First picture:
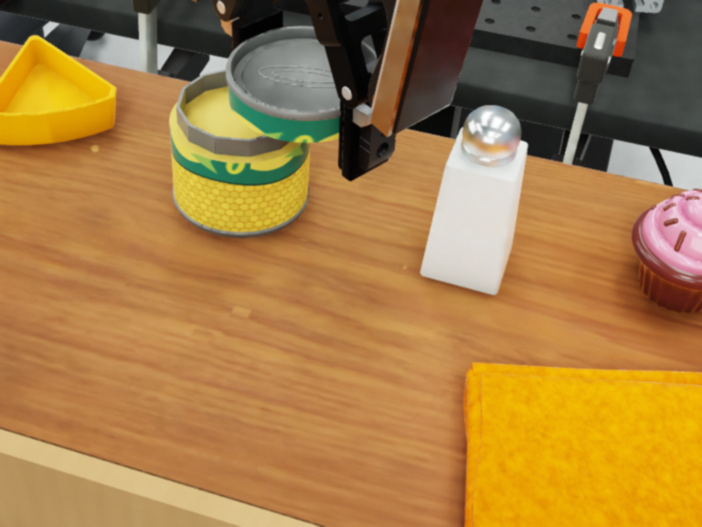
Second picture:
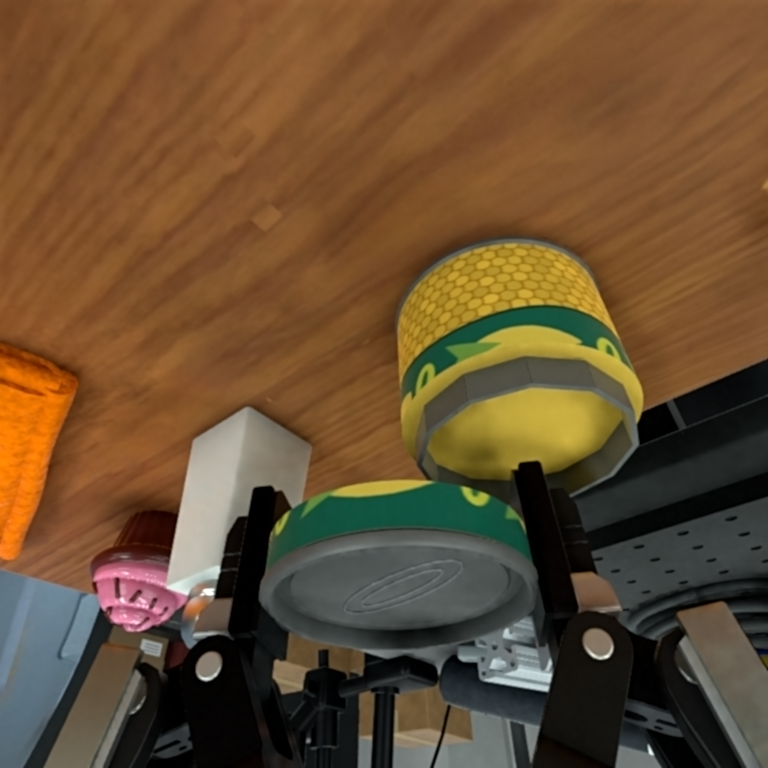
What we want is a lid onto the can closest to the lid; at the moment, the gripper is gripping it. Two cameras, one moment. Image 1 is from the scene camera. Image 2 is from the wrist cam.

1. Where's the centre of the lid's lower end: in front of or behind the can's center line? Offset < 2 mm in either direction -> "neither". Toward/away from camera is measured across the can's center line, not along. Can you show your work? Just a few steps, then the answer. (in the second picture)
The second picture: leading end at (397, 549), can at (525, 455)
The first picture: leading end at (305, 96), can at (240, 102)
Let g be the gap along the axis, d the offset away from the second picture's camera, and s the offset to the right in the second picture
s ≈ -34.7 mm
In the second picture it looks 17.0 mm out along the axis: 0.84 g + 0.53 d + 0.08 s = 17.0
In the first picture it looks 26.5 mm across the axis (right is positive): 0.78 d - 0.62 s = 26.5
Solving: g = 19.5 mm, d = 6.4 mm
Final answer: behind
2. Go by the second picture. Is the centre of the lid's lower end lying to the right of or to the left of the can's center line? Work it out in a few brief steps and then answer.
Leading end at (397, 549), can at (525, 455)
Gap along the axis ≈ 19.5 mm
Pushed straight on, it lands at (395, 481)
Its miss has a component of 131.9 px to the left
Scale that way ≈ 3.8 px/mm
Offset = 131.9 / 3.8 = 34.7 mm
Final answer: left
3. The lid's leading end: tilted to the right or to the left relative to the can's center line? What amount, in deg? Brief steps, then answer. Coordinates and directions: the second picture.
Leading end at (397, 549)
10 mm back along its center line: (399, 589)
If it were straight, that would be at (399, 590)
The difference has a component of 0.5 px to the right
At about 4.2 px/mm, that's 0.5 / 4.2 = 0.1 mm
Its tail end leans asin(0.1 / 10) = 1° that way, so its leading end points to the left
Final answer: left, 1°
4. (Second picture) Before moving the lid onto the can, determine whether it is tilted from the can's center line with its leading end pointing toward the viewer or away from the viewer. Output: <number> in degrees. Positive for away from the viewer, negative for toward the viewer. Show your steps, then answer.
If it were straight, the lid would be seen about 66° from end-on
It's seen about 65° from end-on
Its tail end leans 66 - 65 = 1° toward the viewer, so its leading end points away from the viewer
Final answer: 1
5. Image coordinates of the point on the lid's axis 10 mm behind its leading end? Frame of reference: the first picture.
(305, 75)
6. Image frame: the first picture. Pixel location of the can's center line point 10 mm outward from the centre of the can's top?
(240, 83)
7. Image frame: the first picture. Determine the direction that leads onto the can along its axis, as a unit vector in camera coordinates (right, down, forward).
[-0.07, 0.73, 0.68]
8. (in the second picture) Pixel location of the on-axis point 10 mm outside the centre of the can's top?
(533, 489)
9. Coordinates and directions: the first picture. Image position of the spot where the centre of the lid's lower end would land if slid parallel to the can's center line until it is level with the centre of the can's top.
(303, 134)
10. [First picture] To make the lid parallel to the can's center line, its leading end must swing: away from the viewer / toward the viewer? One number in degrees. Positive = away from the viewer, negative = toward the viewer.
0
